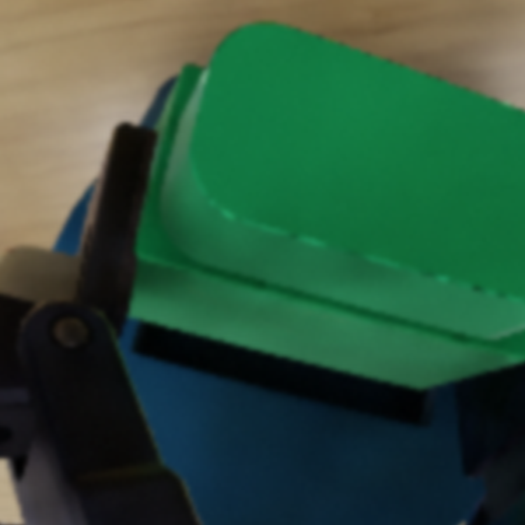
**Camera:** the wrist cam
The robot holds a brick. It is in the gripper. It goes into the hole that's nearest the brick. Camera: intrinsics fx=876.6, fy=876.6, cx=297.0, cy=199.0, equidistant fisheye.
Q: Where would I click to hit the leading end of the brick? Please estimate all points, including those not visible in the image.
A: (285, 273)
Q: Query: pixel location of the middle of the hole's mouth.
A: (298, 318)
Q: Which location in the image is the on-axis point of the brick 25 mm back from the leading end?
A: (333, 237)
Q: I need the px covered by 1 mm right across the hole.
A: 4.6
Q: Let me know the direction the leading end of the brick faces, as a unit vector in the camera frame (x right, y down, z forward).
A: [-0.32, 0.31, 0.90]
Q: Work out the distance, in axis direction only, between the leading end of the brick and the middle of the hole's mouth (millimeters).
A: 27
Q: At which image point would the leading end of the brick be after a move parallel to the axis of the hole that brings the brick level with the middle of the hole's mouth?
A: (272, 317)
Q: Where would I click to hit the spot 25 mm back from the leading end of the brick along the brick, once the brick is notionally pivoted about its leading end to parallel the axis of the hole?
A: (302, 218)
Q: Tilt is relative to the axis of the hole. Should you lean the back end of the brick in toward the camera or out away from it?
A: away
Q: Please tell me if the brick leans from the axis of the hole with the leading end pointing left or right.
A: left
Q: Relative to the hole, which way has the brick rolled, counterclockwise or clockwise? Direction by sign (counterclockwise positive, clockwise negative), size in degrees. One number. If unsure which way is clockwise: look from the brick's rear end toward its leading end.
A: +4
